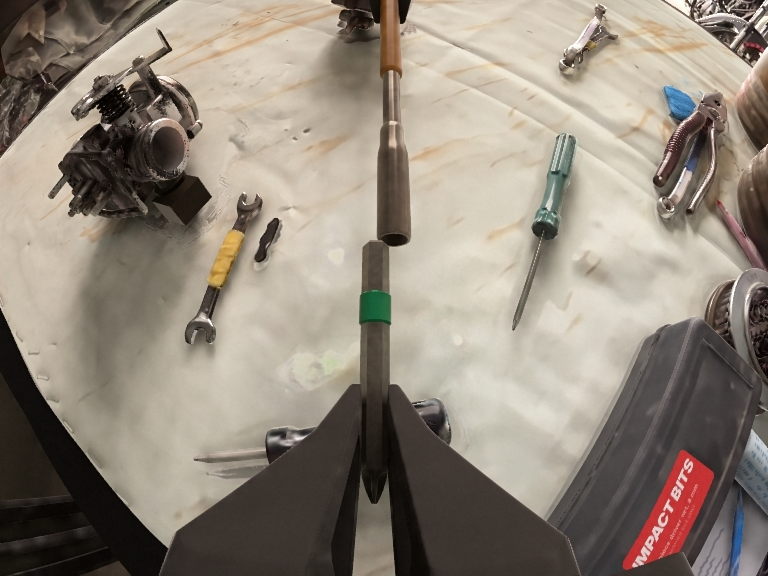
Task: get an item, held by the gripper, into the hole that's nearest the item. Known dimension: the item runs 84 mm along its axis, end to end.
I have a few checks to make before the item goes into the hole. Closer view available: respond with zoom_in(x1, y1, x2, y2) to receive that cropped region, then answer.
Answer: zoom_in(330, 200, 460, 330)
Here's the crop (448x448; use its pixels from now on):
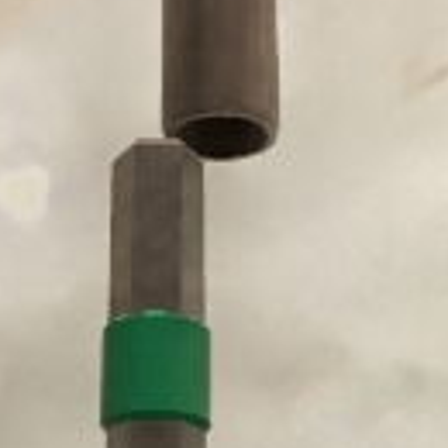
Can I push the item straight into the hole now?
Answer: Not yet. Tilt the item's tail end 2° further from the camera, pivoting on its leading end. Move the item 6 mm to the right and 2 mm further from the camera. Then slide it straight in.
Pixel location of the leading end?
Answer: [158, 155]
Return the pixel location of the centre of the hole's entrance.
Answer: [221, 137]
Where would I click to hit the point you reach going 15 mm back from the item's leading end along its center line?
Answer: [156, 295]
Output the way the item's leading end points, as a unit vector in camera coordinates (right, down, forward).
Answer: [0.00, -0.93, 0.37]
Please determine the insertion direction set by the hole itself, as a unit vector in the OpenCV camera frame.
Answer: [0.00, -0.94, 0.33]
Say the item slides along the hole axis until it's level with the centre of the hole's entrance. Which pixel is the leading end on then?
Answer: [158, 128]
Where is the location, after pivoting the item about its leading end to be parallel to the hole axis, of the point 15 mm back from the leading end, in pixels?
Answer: [157, 297]
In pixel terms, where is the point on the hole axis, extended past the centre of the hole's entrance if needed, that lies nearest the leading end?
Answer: [221, 164]
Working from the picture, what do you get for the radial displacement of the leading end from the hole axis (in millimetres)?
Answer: 7
